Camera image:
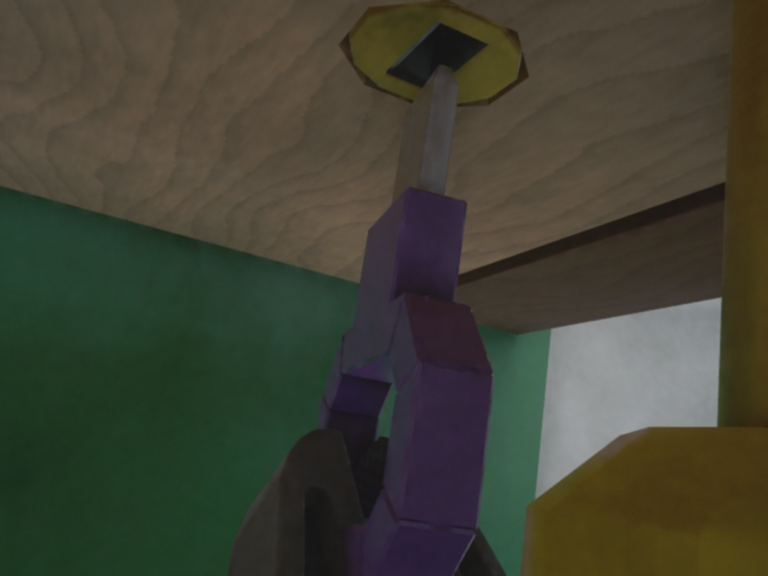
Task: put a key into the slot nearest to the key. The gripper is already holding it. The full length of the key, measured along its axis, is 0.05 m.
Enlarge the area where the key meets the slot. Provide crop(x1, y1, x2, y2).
crop(230, 0, 630, 400)
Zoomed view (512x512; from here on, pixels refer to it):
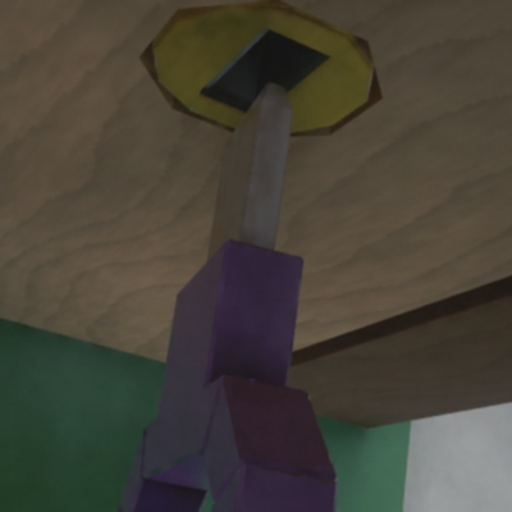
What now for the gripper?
Roll the key 11° clockwise, as seen from its tail end. Then slide it straight in.
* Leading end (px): (261, 104)
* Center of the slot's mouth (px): (260, 76)
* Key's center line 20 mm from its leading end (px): (227, 333)
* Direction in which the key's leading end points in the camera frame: [0.15, -0.96, 0.25]
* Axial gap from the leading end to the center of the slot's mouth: 2.5 mm
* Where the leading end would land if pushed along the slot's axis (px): (265, 78)
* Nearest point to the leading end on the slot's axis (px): (256, 102)
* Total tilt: 1°
